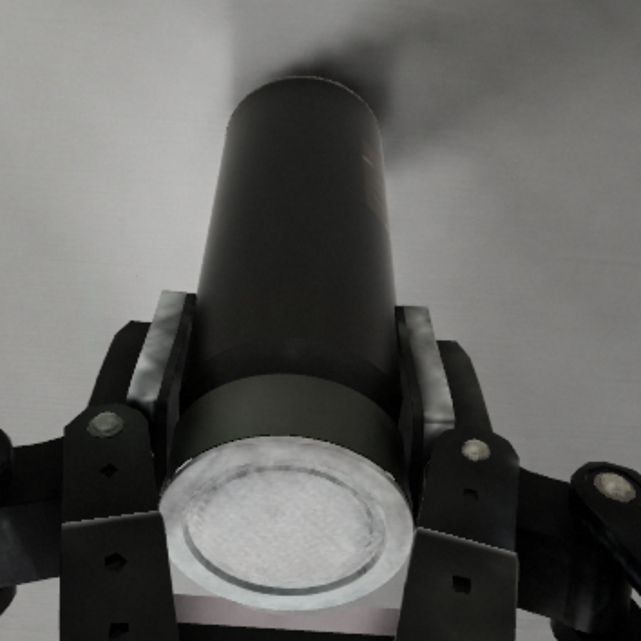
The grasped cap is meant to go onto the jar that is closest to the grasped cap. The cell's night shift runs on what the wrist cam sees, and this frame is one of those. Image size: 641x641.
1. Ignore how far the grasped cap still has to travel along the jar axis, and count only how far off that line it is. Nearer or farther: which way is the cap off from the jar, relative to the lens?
Farther
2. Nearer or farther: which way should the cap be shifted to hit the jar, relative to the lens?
Nearer
